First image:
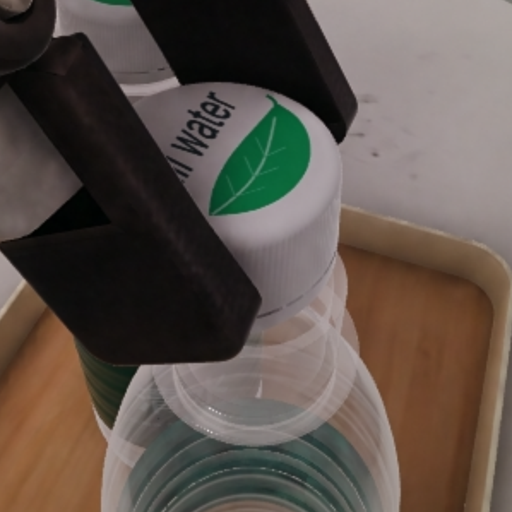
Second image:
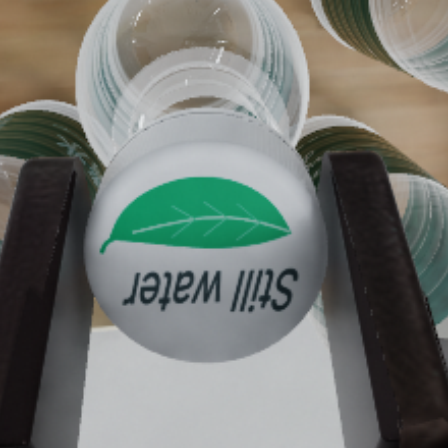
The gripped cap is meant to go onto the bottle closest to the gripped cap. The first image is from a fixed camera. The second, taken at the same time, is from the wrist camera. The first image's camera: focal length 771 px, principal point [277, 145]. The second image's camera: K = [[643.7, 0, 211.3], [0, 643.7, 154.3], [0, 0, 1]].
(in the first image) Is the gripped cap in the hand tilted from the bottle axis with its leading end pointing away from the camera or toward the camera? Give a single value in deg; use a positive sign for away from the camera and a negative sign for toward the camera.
-4

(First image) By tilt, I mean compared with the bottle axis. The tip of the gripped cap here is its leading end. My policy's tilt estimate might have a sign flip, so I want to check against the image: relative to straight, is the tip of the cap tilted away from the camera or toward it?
The tip is tilted toward the camera.

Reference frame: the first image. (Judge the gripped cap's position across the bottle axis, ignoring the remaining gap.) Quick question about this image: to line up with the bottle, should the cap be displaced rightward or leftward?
It should be displaced rightward.

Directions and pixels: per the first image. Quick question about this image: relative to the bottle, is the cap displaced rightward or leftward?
It's displaced leftward.

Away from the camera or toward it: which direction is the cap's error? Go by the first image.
Away from the camera.

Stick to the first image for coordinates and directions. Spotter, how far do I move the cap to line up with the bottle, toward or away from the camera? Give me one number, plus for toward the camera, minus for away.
+2.5 mm

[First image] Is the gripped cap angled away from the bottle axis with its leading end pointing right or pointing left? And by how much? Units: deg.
Left, 1°
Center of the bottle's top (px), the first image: [257, 277]
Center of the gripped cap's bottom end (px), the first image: [217, 240]
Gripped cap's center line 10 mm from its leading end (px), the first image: [217, 187]
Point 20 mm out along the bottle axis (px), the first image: [259, 179]
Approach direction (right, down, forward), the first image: [-0.03, 0.72, 0.69]
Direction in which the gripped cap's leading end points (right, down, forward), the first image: [-0.04, 0.76, 0.64]
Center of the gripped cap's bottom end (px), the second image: [207, 213]
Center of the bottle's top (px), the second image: [205, 165]
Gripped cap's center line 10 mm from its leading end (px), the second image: [206, 241]
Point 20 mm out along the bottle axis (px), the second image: [214, 211]
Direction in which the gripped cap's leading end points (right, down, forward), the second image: [0.01, -0.29, 0.96]
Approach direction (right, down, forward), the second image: [-0.06, -0.28, 0.96]
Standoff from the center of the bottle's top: 5.2 mm
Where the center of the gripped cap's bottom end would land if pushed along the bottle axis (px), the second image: [205, 201]
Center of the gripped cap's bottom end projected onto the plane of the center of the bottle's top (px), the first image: [218, 263]
